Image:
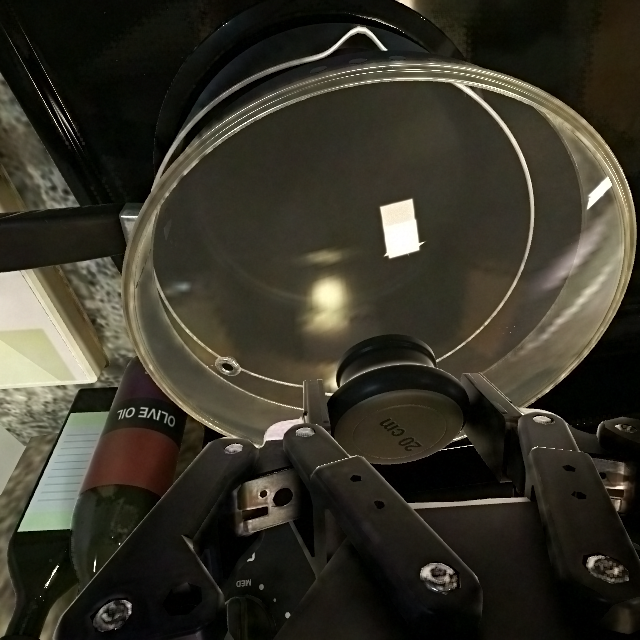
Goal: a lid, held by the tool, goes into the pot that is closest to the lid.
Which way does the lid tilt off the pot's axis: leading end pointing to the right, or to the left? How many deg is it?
0°

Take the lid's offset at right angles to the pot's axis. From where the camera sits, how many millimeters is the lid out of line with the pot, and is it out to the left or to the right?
11 mm, to the right

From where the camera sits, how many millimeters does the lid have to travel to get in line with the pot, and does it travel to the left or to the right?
11 mm, to the left

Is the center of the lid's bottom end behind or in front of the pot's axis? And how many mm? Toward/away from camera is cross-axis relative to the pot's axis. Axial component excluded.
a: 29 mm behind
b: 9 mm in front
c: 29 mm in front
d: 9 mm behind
b

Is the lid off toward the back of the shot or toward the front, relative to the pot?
Toward the front

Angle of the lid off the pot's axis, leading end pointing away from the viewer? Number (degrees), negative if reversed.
-2

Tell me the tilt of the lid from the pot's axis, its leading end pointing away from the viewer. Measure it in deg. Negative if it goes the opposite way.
-2
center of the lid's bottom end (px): [366, 287]
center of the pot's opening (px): [341, 266]
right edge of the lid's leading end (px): [580, 246]
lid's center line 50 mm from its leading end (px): [384, 366]
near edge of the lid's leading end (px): [329, 57]
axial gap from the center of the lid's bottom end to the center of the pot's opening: 34 mm
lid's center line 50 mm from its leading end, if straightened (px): [383, 364]
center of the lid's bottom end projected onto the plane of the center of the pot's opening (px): [358, 248]
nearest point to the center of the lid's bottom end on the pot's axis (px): [347, 305]
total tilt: 2°
